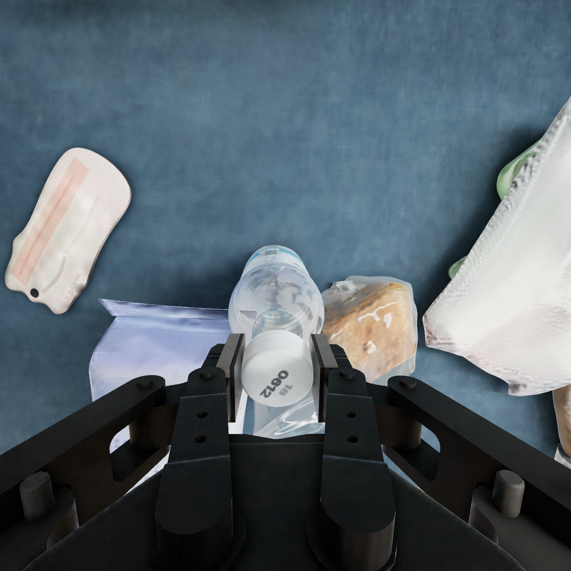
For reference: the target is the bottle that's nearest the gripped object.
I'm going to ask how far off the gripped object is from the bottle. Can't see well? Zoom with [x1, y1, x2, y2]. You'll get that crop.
[210, 290, 320, 400]
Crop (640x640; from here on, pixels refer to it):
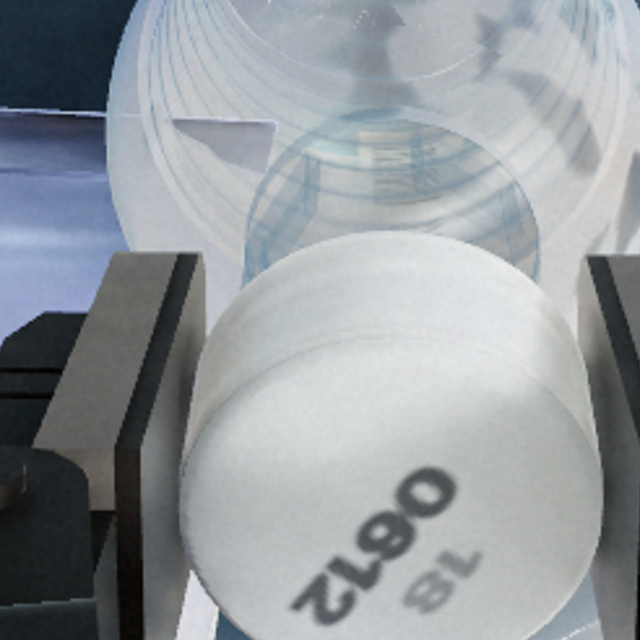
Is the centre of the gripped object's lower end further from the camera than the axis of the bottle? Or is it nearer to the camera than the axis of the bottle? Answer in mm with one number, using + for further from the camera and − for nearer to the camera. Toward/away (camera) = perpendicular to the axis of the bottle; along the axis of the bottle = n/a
+3.4
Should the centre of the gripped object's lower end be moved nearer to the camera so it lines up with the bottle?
yes
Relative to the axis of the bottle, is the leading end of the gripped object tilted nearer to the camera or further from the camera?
nearer
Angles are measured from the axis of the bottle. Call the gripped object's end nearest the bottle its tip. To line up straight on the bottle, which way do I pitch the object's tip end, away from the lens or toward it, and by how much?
Away from the lens, 9.0°
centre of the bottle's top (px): (394, 320)
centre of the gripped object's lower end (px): (391, 391)
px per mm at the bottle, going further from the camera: 11.4
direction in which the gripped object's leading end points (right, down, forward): [-0.02, -0.40, 0.92]
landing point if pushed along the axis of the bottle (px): (390, 359)
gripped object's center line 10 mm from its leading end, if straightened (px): (393, 452)
